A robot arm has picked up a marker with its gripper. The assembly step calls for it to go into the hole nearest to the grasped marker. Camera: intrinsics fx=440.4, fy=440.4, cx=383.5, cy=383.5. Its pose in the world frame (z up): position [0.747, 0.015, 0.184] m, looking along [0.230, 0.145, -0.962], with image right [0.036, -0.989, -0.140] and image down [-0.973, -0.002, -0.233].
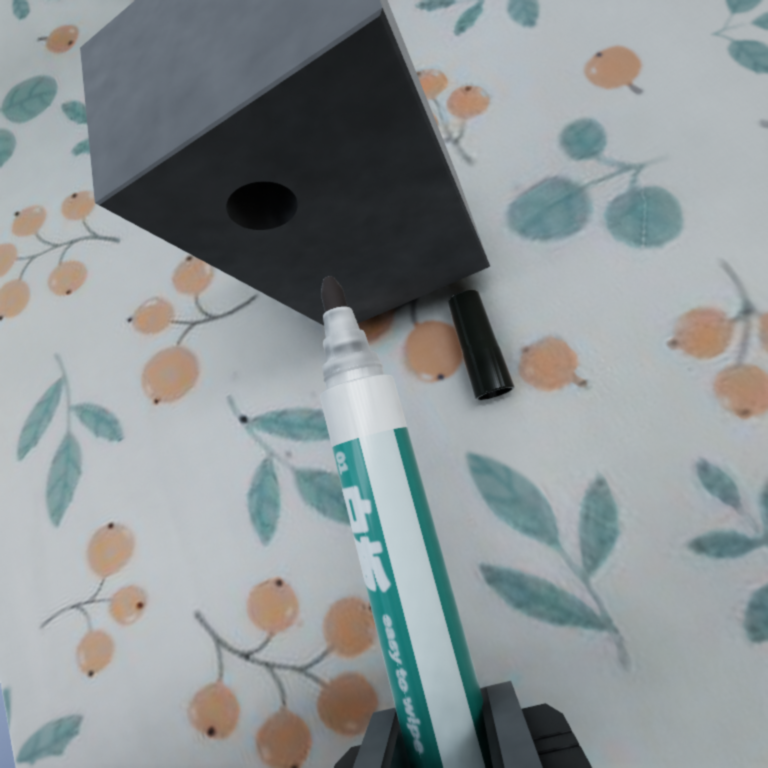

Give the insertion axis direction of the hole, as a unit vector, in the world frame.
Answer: [0.96, 0.29, 0.00]
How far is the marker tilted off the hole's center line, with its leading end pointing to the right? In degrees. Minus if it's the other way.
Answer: -1
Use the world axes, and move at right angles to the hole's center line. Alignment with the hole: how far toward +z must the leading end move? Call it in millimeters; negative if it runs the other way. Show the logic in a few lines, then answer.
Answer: Move to the right ≈ -11.3 mm, along [0.28, -0.94, -0.20]
Move further from the camera ≈ 8.1 mm, along [-0.06, 0.20, -0.98]
z: -11.3 × -0.2 + 8.1 × -0.98 = -5.7 mm
Final answer: -5.7
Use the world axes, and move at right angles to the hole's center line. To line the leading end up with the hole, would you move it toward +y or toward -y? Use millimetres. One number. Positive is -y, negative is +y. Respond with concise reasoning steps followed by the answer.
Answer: Move to the right ≈ -11.3 mm, along [0.28, -0.94, -0.20]
Move further from the camera ≈ 8.1 mm, along [-0.06, 0.20, -0.98]
y: -11.3 × -0.94 + 8.1 × 0.2 = 12.2 mm
Final answer: -12.2
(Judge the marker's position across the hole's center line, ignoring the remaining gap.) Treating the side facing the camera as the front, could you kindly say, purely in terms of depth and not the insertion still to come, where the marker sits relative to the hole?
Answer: In front of it
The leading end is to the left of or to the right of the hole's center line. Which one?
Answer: Right
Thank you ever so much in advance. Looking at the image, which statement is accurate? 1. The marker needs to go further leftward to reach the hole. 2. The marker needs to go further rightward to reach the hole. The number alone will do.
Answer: 1
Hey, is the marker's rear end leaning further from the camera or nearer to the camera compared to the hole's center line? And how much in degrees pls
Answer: Further, 5°
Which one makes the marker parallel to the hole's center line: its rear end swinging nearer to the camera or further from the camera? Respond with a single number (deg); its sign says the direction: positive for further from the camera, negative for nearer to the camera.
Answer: -5
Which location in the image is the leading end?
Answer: [328, 277]
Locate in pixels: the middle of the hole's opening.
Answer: [262, 207]
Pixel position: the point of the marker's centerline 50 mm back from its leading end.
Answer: [386, 499]
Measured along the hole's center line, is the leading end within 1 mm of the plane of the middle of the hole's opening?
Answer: No
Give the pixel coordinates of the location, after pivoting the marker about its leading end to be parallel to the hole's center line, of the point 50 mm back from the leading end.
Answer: [384, 500]
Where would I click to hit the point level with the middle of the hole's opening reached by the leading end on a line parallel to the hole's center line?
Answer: [303, 176]
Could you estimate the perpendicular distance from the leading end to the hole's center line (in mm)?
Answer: 13.9 mm
